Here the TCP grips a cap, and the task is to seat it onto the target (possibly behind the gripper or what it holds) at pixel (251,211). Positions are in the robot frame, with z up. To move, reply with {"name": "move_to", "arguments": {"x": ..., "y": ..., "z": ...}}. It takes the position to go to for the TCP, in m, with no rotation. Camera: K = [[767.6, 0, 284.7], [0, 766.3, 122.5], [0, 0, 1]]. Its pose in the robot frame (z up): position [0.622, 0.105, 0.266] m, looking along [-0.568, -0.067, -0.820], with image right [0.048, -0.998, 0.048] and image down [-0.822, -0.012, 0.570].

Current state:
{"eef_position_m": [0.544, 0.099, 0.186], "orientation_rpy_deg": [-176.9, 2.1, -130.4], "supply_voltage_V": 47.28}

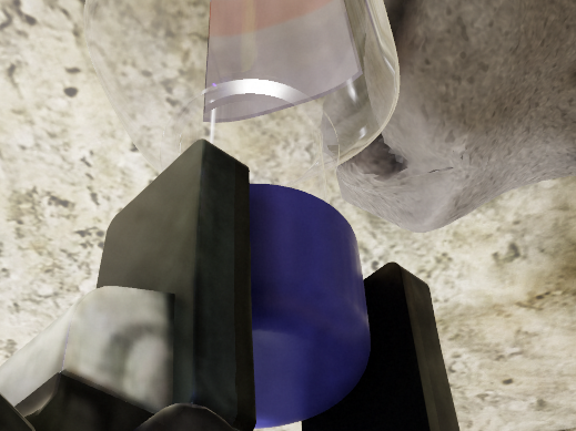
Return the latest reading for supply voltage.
47.28 V
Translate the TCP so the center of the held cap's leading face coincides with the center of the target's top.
{"name": "move_to", "arguments": {"x": 0.542, "y": 0.099, "z": 0.173}}
